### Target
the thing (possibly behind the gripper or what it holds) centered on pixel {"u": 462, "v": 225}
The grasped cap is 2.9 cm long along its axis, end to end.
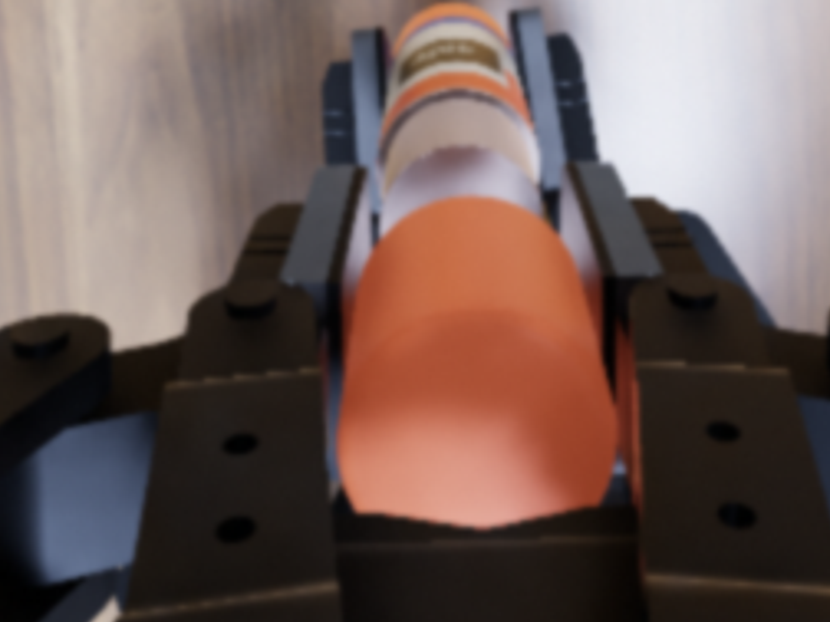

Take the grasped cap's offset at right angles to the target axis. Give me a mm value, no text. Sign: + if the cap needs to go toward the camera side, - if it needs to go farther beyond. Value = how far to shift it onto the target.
-2
